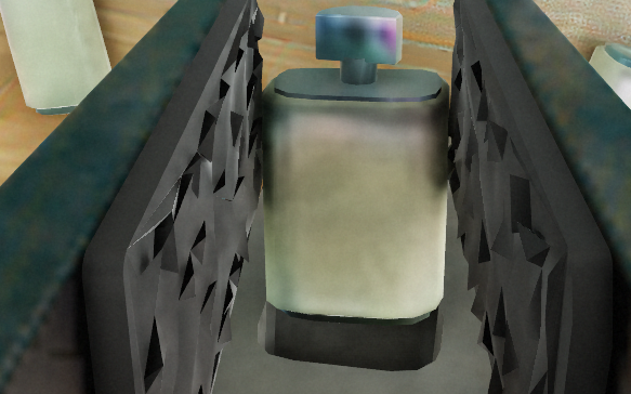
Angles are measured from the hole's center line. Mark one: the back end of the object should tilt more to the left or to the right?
right

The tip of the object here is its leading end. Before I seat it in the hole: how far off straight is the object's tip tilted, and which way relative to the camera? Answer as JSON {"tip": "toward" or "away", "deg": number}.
{"tip": "toward", "deg": 4}

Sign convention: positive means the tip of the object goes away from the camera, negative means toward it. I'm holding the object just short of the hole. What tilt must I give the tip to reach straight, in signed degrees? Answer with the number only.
4

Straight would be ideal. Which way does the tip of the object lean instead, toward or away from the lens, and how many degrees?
Toward the lens, 4°
